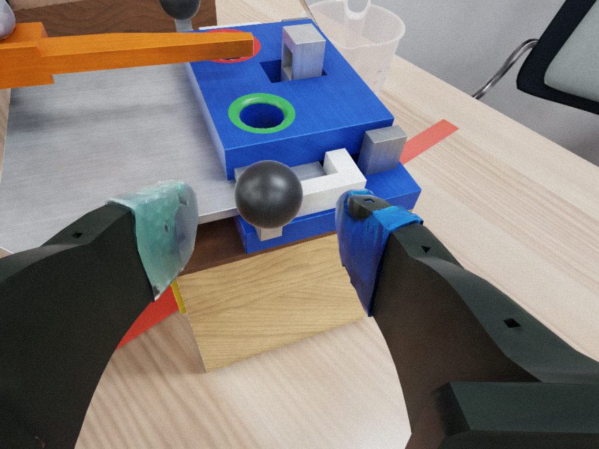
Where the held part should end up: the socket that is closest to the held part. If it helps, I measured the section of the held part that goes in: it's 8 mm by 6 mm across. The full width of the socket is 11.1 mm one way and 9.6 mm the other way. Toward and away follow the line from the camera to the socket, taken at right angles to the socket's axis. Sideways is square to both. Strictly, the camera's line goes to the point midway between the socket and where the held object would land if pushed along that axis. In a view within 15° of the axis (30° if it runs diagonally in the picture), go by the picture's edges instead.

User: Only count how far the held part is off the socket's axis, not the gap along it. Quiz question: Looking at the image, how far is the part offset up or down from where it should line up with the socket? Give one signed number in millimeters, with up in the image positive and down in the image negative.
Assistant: +8.5 mm
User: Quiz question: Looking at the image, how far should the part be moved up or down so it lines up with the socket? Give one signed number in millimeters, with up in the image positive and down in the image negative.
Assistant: -8.5 mm
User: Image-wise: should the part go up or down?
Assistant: Down
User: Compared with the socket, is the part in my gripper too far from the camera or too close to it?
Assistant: It's too close to the camera.
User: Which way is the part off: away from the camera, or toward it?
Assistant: toward
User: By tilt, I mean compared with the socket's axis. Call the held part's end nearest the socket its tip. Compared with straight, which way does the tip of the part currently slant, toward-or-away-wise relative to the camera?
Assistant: Toward the camera
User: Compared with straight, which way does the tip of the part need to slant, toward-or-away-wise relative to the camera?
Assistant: Away from the camera
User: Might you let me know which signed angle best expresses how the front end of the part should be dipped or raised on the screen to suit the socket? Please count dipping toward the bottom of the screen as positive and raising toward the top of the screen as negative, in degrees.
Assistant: -1.5°
